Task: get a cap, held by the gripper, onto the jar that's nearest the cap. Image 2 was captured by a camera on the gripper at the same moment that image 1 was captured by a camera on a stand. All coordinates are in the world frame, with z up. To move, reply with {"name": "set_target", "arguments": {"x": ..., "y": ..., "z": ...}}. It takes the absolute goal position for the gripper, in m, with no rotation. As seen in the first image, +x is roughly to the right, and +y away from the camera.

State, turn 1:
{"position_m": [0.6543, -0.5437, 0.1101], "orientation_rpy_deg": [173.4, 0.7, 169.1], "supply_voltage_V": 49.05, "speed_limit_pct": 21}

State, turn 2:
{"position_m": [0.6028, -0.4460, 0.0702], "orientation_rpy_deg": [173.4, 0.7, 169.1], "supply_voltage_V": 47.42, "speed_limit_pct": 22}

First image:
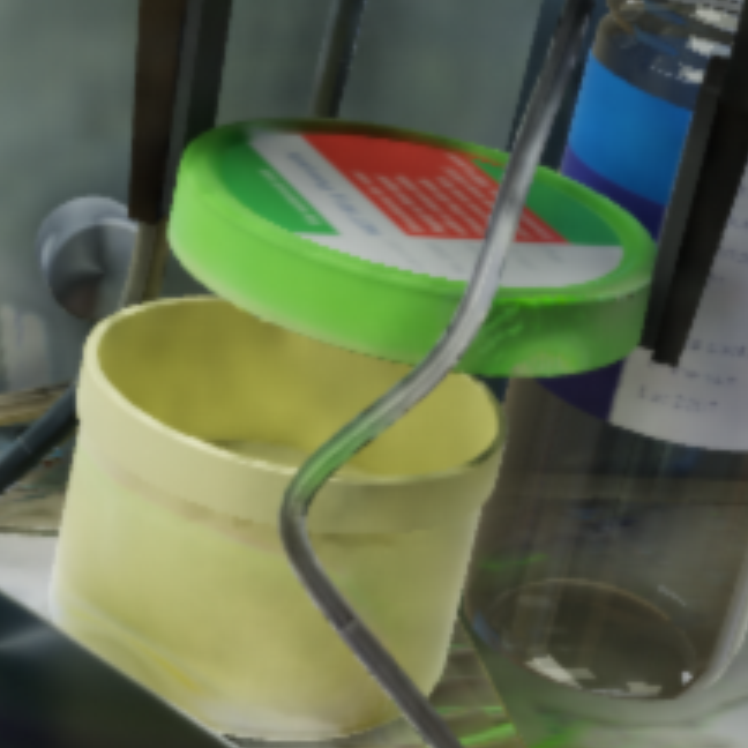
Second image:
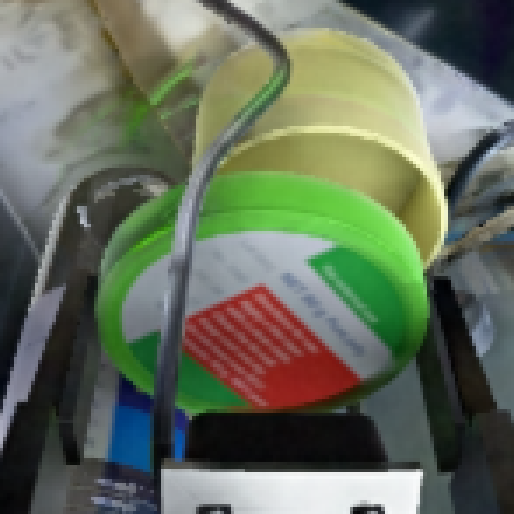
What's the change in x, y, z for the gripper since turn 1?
[-0.0515, 0.0977, -0.0399]

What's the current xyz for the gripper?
[0.6028, -0.4460, 0.0702]

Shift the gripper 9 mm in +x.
{"name": "set_target", "arguments": {"x": 0.6118, "y": -0.4460, "z": 0.0702}}
